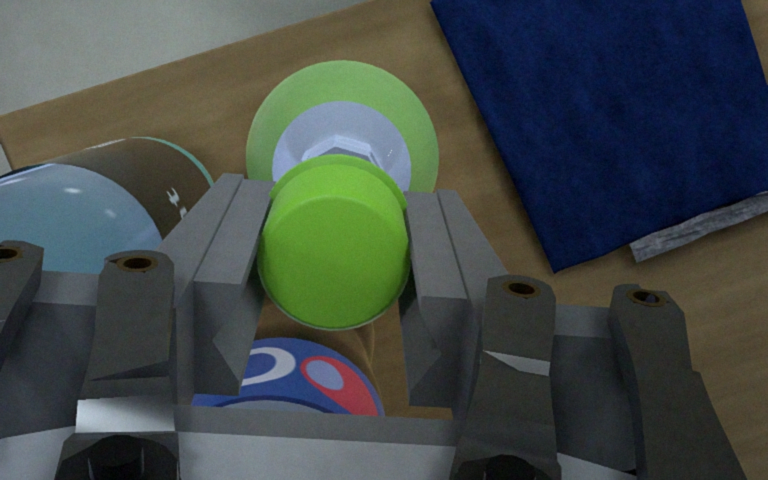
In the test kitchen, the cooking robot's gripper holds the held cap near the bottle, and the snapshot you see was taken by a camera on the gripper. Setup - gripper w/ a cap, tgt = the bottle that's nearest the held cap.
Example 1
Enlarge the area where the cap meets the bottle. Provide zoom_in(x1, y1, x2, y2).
zoom_in(190, 100, 460, 370)
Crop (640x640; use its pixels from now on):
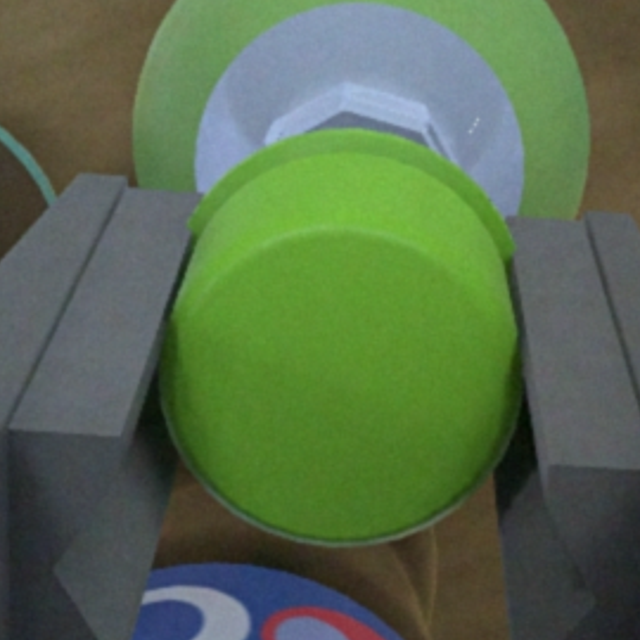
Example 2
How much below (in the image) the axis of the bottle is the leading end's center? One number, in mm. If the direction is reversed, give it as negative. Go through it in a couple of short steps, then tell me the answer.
Leading end at [347, 301], bottle at [356, 213]
Gap along the axis ≈ 42.4 mm
Pushed straight on, it lands at [353, 227]
Its miss has a component of 14.0 px down in the image
Scale that way ≈ 8.5 px/mm
Offset = 14.0 / 8.5 = 1.6 mm
Answer: 1.6
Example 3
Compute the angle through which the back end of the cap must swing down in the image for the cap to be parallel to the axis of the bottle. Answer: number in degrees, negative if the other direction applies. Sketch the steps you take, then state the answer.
Leading end at [347, 301]
20 mm back along its center line: [341, 378]
If it were straight, that would be at [343, 350]
The difference has a component of 28.0 px down in the image
At about 11.76 px/mm, that's 28.0 / 11.76 = 2.4 mm
Its back end leans asin(2.4 / 20) = 7° that way, so its leading end points up in the image
Answer: -7
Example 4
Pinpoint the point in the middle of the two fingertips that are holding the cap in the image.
[349, 308]
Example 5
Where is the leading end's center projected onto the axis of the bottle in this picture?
[351, 284]
